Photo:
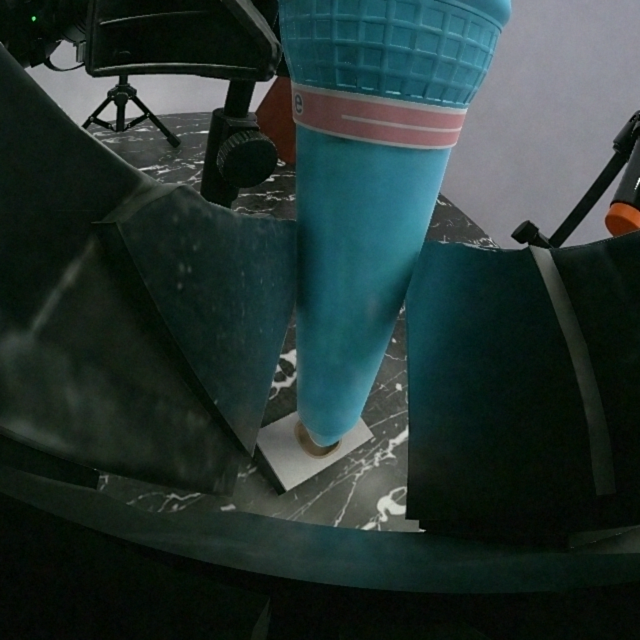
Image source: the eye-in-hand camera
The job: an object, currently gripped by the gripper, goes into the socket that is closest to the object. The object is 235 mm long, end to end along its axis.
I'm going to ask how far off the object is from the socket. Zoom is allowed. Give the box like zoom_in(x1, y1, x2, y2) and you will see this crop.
zoom_in(260, 350, 430, 520)
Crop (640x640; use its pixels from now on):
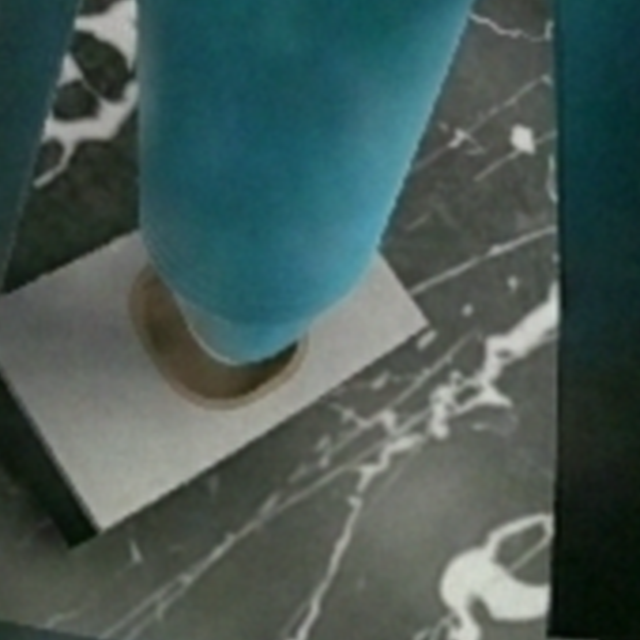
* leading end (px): (240, 318)
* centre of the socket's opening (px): (220, 320)
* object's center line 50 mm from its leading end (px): (269, 169)
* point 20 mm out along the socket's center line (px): (262, 280)
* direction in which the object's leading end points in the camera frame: [-0.06, 0.67, 0.74]
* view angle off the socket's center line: 26.3°
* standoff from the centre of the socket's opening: 10.0 mm
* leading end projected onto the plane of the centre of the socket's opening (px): (220, 336)
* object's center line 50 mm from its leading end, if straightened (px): (373, 194)

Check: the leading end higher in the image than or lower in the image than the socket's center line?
lower

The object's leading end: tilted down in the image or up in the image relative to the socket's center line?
down

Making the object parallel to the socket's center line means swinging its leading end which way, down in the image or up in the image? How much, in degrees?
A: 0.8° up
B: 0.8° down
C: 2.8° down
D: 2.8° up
D

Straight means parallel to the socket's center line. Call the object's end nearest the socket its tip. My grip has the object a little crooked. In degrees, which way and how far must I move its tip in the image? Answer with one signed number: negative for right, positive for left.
15.3°

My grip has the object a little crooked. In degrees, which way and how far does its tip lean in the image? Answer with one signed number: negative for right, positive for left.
-15.3°
